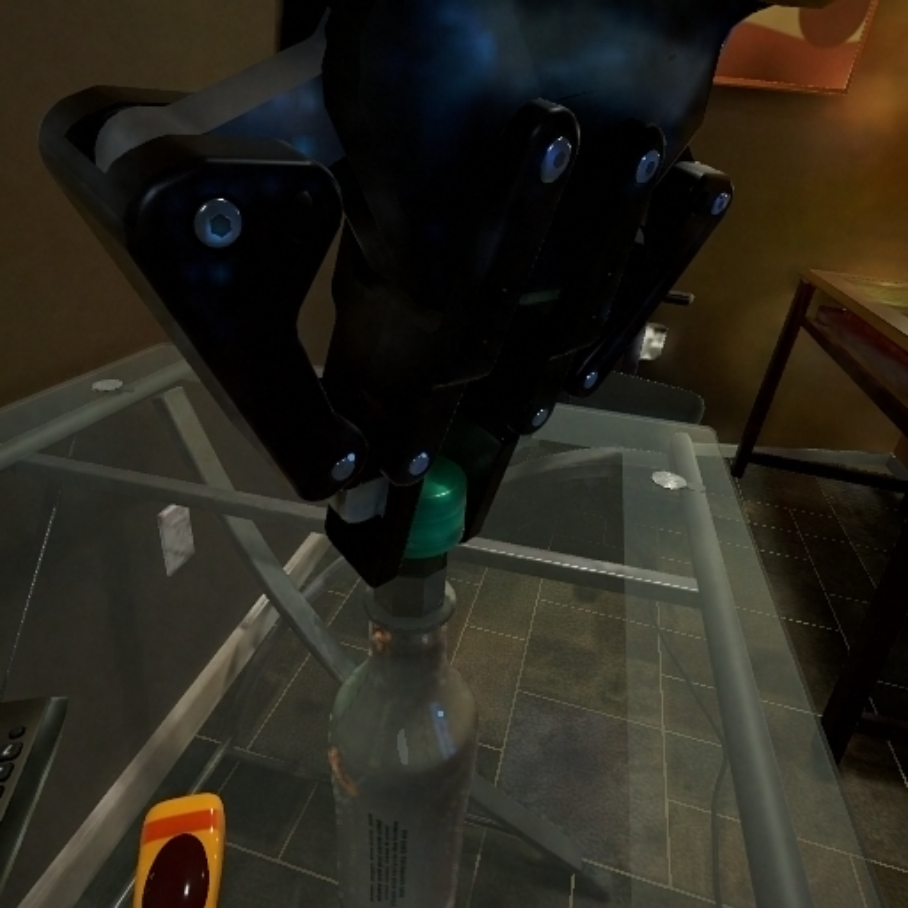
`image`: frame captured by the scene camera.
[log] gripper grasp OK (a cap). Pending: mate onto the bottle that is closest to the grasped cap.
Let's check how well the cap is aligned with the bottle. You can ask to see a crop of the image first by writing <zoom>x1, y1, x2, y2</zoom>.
<zoom>320, 460, 500, 640</zoom>
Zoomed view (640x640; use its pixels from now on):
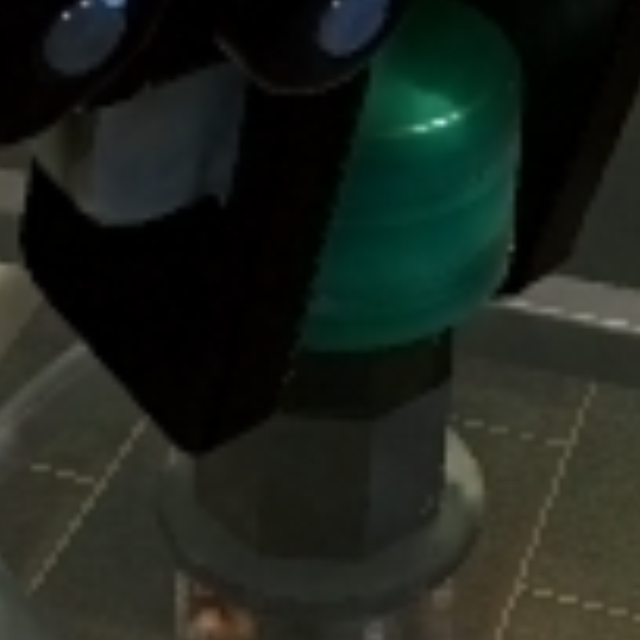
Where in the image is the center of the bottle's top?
(327, 337)
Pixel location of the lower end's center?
(336, 246)
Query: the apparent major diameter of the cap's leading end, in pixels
350
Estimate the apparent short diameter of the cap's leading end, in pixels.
200
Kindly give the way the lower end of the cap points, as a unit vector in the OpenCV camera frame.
[-0.07, 0.88, 0.46]
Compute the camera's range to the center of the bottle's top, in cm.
16.5 cm
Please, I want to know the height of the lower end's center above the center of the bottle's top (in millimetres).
9.7
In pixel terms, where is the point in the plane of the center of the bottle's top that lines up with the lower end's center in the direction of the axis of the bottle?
(331, 351)
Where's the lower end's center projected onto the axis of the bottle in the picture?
(332, 233)
